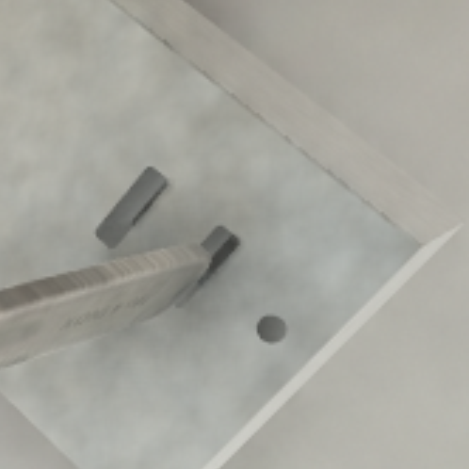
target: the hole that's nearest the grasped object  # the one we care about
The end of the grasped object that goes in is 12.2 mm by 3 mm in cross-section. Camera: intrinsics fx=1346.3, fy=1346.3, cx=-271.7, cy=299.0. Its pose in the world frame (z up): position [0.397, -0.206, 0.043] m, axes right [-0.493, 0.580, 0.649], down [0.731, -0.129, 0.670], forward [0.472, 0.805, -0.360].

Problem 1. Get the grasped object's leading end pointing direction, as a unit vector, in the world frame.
[-0.07, 1.00, 0.07]
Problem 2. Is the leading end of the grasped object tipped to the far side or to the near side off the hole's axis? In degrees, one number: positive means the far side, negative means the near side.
-5
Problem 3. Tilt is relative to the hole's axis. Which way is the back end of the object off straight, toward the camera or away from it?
Away from the camera, by 5°.
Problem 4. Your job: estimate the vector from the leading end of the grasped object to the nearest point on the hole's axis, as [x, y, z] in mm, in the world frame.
[0.2, 0.0, -0.8]
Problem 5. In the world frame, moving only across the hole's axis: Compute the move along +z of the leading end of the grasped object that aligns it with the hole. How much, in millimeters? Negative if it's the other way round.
-1
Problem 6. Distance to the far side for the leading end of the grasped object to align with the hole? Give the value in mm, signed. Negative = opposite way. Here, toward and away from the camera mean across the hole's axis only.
1
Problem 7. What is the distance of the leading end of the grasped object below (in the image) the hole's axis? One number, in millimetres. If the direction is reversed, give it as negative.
1
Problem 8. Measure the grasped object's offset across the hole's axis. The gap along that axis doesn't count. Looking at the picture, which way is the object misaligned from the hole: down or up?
Down
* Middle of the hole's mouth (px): (199, 267)
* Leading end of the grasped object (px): (188, 276)
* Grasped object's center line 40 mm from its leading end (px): (47, 316)
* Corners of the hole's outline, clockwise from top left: (219, 222), (242, 241), (179, 310), (158, 291)
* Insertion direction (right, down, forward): [0.58, -0.13, 0.80]
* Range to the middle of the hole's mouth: 20.1 cm
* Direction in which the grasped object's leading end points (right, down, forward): [0.66, -0.13, 0.74]
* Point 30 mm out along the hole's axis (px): (126, 293)
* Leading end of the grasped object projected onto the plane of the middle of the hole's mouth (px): (204, 270)
